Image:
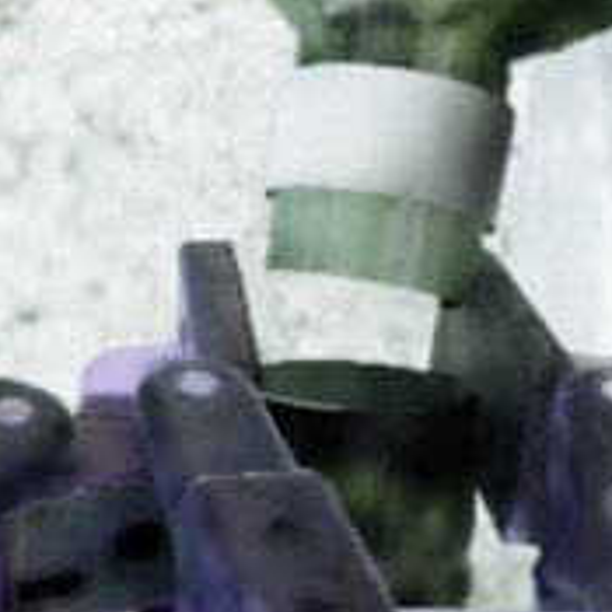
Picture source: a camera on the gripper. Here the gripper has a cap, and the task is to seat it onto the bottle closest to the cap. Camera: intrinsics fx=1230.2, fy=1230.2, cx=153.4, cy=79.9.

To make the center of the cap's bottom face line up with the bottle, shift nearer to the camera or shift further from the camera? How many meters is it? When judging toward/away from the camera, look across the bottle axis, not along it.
Can't tell exactly from this view: somewhere between 0.0020 m nearer and 0.0180 m further. I'd look again from closer, or from another side.

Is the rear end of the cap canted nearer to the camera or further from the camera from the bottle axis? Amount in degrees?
13° further

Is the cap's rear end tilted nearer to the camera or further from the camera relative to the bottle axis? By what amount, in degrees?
13° further

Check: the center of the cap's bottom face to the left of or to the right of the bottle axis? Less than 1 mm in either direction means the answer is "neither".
neither

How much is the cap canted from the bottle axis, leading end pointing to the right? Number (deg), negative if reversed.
-7

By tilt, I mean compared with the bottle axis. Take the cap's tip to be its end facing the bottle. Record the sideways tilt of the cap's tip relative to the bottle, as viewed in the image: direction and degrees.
Left, 7°
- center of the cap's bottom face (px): (351, 382)
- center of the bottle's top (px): (366, 292)
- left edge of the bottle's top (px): (262, 273)
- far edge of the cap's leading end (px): (351, 359)
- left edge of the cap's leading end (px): (228, 373)
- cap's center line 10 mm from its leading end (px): (348, 464)
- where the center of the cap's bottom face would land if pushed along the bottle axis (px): (365, 287)
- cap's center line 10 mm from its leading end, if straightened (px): (338, 465)
